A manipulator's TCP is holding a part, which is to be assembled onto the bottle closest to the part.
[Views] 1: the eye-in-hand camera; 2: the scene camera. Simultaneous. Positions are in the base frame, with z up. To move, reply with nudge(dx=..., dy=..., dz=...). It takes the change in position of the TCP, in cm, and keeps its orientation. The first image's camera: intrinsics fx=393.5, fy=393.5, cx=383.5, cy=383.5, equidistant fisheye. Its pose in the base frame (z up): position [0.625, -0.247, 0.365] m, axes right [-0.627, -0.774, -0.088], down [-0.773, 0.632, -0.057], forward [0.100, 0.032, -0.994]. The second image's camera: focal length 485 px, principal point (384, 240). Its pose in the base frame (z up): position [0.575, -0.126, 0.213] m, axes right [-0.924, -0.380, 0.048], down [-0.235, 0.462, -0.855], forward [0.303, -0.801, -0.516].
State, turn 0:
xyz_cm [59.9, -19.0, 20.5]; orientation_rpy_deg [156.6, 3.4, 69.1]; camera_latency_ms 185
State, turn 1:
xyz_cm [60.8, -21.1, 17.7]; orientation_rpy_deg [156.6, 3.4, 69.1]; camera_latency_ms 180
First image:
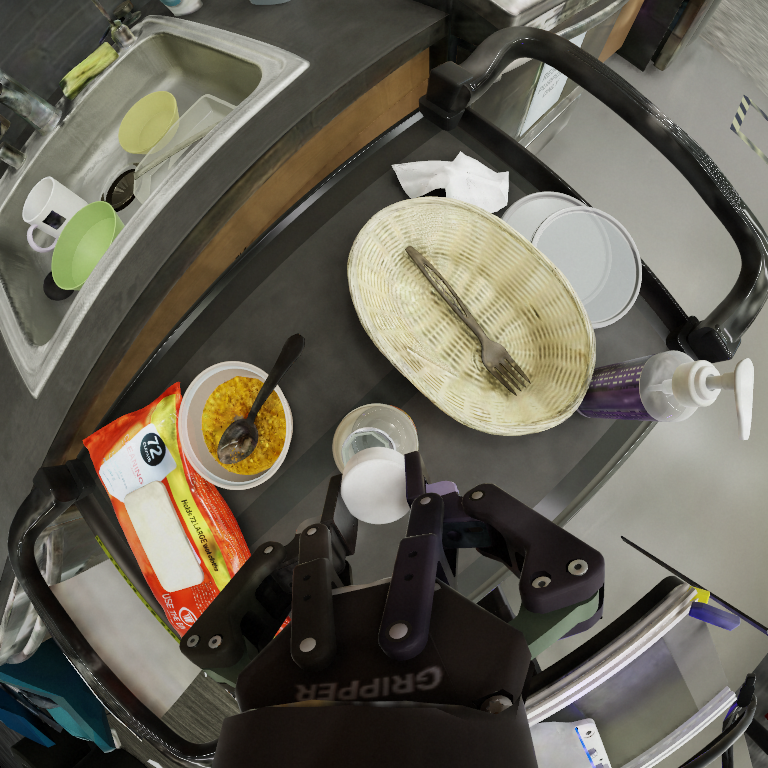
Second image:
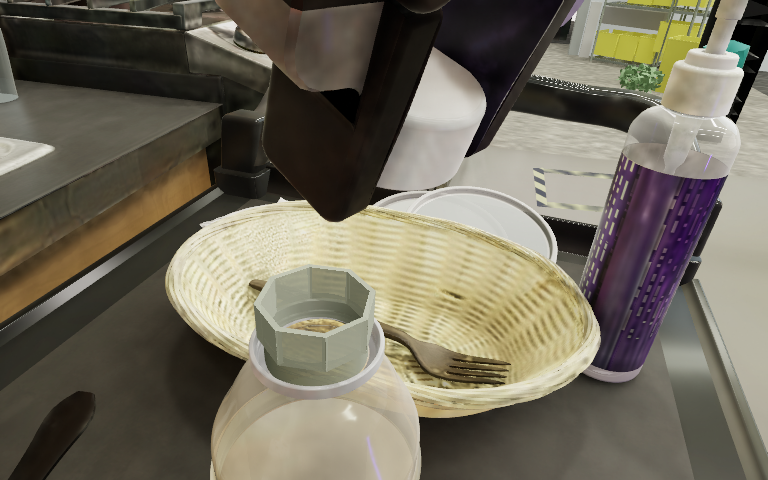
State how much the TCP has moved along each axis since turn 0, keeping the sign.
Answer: [0.9, -2.1, -2.8]
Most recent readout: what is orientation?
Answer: [156.6, 3.4, 69.1]
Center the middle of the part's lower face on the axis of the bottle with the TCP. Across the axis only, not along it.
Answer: nudge(dx=1.2, dy=0.5, dz=0.0)
